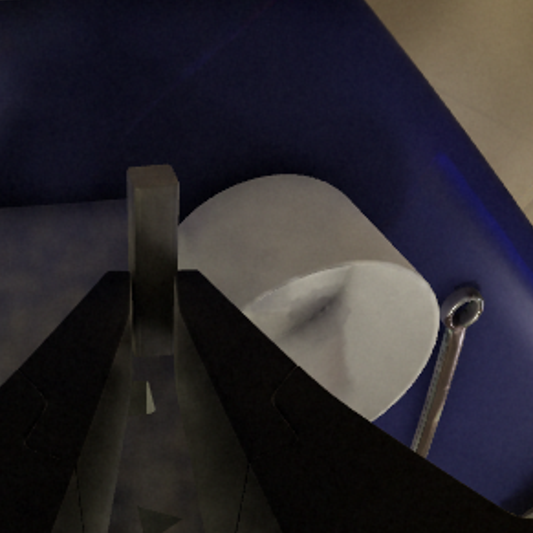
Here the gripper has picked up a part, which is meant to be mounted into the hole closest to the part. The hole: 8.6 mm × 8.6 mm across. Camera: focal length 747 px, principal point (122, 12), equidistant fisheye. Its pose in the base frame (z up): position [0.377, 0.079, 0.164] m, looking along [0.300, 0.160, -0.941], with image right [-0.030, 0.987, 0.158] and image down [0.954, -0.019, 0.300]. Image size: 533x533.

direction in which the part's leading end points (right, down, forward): [0.02, 0.97, 0.23]
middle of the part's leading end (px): (152, 344)
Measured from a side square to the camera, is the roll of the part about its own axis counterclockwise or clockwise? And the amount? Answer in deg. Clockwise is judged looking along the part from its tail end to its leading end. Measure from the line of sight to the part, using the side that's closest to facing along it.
counterclockwise, 10°
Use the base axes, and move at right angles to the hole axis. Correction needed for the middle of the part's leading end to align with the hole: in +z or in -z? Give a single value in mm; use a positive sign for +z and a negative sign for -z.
-0.7
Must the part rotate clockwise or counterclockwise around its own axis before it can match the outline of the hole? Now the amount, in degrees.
0°
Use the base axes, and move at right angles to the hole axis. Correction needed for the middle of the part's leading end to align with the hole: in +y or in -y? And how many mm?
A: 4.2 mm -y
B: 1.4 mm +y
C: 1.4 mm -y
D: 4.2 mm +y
A
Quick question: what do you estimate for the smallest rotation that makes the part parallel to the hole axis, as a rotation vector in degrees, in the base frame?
[0, 4, 1]
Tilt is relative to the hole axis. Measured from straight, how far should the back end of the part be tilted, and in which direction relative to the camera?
4°, toward the camera
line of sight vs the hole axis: 43°
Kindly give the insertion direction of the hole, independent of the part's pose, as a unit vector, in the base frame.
[1.00, 0.05, 0.00]
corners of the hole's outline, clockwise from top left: (101, 384), (147, 379), (156, 412), (107, 418)
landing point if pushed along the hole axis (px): (151, 398)
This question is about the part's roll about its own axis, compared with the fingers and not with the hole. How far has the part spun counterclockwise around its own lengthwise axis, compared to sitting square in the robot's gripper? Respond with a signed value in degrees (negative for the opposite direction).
9
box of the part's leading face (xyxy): [128, 330, 176, 359]
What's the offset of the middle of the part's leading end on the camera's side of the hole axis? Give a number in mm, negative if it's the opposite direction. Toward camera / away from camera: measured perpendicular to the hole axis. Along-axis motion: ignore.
-0.1
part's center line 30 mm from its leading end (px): (152, 191)
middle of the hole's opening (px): (128, 398)
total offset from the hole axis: 4.3 mm
